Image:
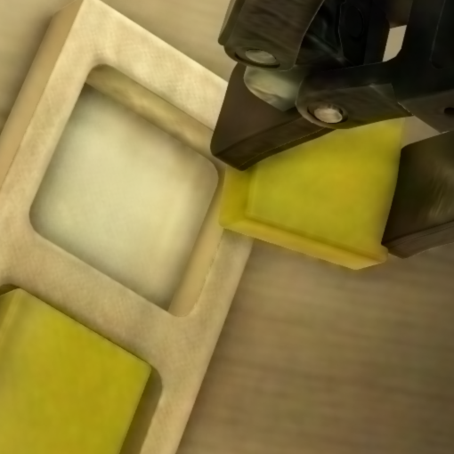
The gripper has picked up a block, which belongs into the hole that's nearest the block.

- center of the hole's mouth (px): x=141, y=189
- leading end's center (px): x=297, y=170
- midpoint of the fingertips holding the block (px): x=313, y=161
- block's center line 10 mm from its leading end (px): x=326, y=160
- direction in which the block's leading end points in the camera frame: [-0.49, 0.22, 0.85]
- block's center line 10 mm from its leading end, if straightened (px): x=326, y=158
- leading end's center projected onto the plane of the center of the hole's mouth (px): x=238, y=194
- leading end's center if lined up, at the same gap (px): x=198, y=164
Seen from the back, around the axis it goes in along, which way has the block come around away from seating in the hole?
Counterclockwise
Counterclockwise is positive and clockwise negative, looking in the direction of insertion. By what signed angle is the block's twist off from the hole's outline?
+14°
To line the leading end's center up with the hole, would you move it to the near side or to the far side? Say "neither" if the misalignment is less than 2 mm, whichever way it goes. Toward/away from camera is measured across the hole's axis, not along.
near side
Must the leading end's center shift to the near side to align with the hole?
yes
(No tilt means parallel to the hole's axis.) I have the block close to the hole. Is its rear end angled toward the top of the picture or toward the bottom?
Bottom
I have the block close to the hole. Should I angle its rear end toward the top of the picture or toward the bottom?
Top
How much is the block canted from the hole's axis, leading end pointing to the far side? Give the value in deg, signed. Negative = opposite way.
1
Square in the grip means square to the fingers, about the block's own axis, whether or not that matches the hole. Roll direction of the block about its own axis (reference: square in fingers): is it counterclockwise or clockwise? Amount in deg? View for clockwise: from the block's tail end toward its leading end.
10 degrees counterclockwise
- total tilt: 2 degrees
